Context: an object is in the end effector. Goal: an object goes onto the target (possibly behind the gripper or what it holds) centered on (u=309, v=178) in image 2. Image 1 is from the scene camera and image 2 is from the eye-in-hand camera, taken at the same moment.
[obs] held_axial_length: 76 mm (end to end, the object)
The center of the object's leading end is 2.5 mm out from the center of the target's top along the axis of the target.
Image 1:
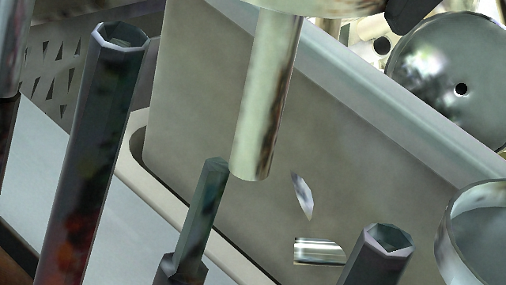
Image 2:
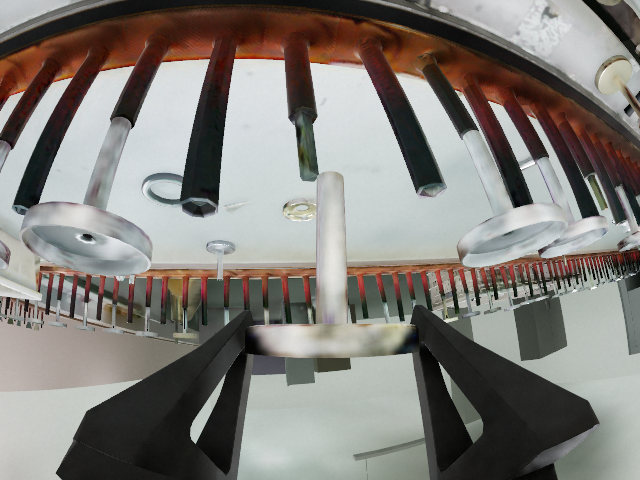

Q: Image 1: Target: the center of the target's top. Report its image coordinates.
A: [218, 163]
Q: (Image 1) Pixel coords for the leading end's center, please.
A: [248, 169]
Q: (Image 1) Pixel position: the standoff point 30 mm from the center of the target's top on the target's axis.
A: [243, 79]
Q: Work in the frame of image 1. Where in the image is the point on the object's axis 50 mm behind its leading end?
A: [280, 19]
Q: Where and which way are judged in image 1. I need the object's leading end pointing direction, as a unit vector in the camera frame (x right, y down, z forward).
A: [-0.18, 0.84, 0.51]
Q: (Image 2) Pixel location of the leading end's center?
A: [330, 178]
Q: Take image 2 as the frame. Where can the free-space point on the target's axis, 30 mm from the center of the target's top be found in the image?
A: [314, 237]
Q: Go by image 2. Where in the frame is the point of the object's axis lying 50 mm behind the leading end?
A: [331, 287]
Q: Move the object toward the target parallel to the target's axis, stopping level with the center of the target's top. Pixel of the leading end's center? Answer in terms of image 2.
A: [329, 174]
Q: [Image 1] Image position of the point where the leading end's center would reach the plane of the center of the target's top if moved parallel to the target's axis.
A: [246, 176]
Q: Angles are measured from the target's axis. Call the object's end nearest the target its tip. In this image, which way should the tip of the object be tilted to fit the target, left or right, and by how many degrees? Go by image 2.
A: Left, 4.7 degrees
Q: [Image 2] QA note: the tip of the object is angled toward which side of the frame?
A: Right
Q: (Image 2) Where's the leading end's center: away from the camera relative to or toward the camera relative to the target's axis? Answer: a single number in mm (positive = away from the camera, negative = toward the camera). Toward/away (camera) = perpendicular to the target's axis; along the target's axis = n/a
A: -1.6
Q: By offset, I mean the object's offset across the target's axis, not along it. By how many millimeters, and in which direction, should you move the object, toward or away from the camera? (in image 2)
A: 1.6 mm away from the camera
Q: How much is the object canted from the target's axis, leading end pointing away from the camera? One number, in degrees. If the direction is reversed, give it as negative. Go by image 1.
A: -1.2
